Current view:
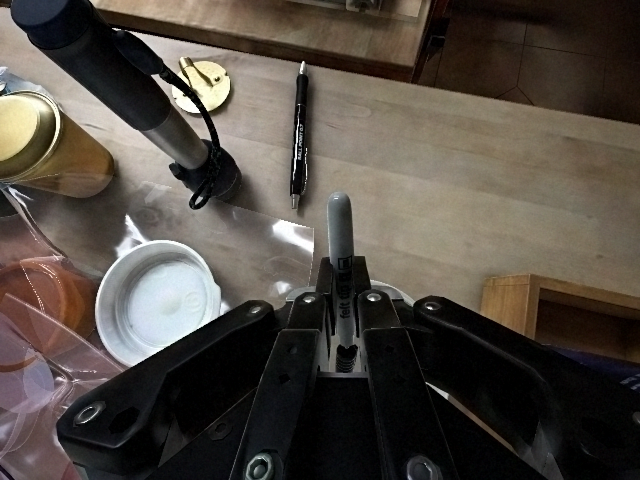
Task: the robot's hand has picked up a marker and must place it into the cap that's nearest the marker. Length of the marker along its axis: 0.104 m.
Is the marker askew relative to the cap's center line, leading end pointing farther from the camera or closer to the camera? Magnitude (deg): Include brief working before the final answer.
If it were straight, the marker would be seen about 36° from end-on
It's seen about 34° from end-on
Its back end leans 36 - 34 = 2° closer to the camera, so its leading end points farther from the camera
Final answer: 2° farther
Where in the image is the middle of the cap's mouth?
(346, 350)
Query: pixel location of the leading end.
(346, 347)
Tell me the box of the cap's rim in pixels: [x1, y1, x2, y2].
[337, 343, 355, 358]
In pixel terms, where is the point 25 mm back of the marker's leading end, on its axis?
(345, 321)
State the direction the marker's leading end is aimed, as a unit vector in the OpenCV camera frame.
[0.09, 0.83, 0.56]
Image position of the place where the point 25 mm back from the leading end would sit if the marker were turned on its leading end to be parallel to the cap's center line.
(350, 320)
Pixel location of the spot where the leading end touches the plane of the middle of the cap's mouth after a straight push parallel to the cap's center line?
(346, 350)
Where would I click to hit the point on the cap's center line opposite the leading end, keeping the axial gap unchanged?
(346, 347)
